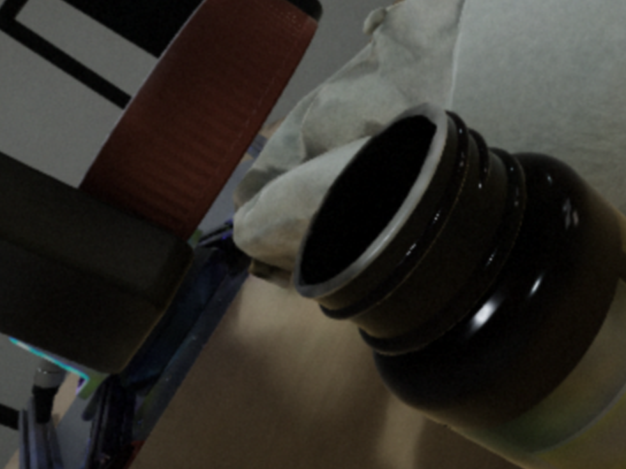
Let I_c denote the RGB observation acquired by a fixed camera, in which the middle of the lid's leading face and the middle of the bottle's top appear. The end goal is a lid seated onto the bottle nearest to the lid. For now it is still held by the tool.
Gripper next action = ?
Tilt the lid's rear end 4° up in the image and 5° closer to the camera, pivoting on its leading end. Shift the lid 0.0065 m up in the image and 0.0058 m farther from the camera. Then guide it straight on.
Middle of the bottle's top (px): [363, 193]
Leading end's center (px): [229, 158]
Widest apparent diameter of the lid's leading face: 332 px
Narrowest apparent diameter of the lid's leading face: 17 px
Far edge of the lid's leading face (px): [227, 150]
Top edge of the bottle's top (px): [430, 99]
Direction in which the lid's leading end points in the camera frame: [0.78, 0.50, 0.37]
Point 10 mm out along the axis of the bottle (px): [309, 155]
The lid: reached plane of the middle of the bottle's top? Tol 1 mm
No
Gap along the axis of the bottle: 0.0193 m
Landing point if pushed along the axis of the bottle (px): [348, 237]
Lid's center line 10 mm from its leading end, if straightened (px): [157, 110]
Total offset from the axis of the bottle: 0.0087 m
